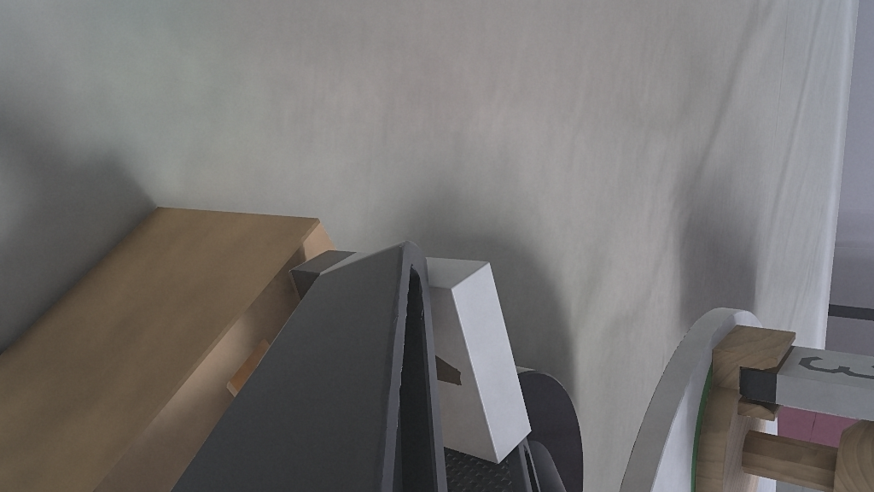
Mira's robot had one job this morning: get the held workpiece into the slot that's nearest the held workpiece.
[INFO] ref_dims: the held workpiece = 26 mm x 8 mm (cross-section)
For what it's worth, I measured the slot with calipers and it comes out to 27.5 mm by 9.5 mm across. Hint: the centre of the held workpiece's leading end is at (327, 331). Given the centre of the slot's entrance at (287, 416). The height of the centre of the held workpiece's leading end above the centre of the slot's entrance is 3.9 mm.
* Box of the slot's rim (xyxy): [225, 337, 338, 487]
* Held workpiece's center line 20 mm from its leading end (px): (413, 348)
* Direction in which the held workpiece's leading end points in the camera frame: [-0.72, -0.04, 0.69]
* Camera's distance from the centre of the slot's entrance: 12.4 cm
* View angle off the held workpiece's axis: 39°
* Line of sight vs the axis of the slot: 47°
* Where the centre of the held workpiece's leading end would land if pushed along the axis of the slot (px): (309, 328)

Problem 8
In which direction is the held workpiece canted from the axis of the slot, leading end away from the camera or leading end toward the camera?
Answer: Away

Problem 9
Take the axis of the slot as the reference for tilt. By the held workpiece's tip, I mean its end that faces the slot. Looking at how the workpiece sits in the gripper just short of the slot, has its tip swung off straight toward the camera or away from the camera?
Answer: Its tip has swung 9° away from the camera.

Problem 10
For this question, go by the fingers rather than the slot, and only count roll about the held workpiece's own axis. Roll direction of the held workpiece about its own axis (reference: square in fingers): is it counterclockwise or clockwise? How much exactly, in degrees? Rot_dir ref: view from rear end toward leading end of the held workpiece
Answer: 17° clockwise

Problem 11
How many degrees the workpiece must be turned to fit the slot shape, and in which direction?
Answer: 18° counterclockwise
